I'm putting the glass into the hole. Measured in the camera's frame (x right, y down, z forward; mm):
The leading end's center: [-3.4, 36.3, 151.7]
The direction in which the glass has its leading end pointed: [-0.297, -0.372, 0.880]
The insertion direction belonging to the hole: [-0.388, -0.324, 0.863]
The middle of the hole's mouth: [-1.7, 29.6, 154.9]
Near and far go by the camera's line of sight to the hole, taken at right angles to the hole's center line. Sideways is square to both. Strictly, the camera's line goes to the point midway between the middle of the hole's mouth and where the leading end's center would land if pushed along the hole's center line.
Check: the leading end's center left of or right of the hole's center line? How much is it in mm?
5.8 mm left
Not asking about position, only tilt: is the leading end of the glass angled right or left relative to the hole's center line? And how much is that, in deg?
6° right
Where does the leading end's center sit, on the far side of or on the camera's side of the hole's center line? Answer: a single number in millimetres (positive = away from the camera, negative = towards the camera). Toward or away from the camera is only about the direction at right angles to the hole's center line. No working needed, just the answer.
2.6
